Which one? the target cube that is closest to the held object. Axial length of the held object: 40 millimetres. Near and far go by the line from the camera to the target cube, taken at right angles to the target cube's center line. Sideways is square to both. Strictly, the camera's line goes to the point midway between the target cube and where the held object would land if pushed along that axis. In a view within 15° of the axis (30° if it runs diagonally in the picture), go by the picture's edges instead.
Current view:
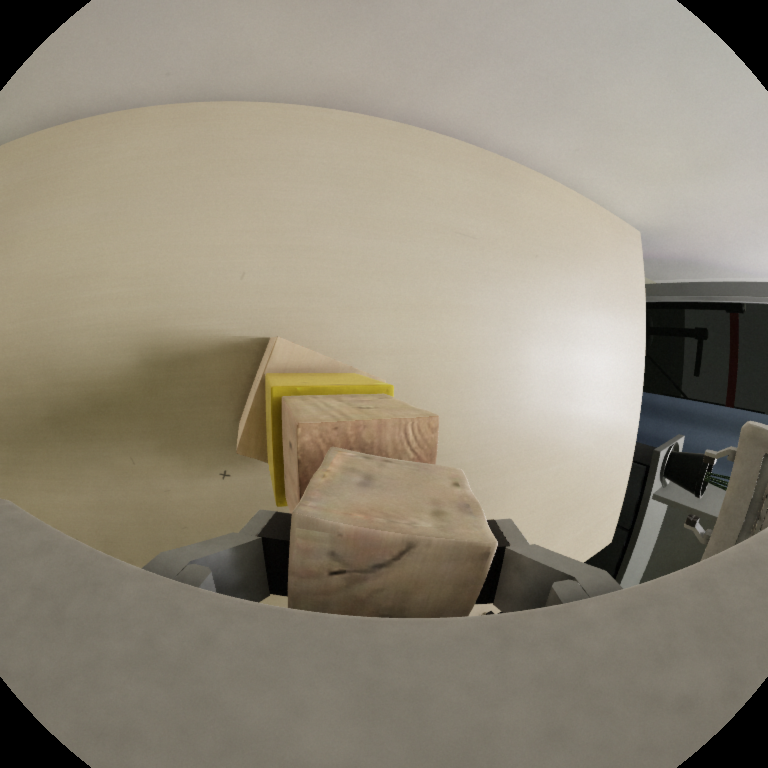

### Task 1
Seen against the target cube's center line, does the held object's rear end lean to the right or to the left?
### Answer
left
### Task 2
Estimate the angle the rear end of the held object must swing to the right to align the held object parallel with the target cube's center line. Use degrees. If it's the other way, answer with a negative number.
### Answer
20
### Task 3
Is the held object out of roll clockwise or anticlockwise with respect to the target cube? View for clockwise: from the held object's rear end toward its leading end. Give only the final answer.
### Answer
clockwise
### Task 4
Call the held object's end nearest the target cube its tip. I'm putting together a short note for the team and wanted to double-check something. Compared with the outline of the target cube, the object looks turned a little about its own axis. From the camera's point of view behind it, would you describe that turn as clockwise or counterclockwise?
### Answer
Clockwise
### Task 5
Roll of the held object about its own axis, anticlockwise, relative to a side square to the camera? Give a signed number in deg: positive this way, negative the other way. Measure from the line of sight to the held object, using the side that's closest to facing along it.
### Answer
-7
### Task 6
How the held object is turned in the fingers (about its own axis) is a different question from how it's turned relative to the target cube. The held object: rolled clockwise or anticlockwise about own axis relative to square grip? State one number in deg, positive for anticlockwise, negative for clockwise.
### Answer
-8
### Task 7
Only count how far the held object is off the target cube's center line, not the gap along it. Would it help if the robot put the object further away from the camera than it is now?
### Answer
No
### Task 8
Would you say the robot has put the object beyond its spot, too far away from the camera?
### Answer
Yes
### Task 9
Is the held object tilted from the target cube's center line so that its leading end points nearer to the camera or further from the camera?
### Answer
further
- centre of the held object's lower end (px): [385, 515]
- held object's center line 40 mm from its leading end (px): [380, 606]
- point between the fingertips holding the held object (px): [384, 539]
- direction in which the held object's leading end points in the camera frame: [0.03, -0.13, 0.99]
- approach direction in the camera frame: [-0.38, -0.13, 0.91]
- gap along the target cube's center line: 12 mm
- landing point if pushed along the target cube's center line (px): [372, 499]
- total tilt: 24°
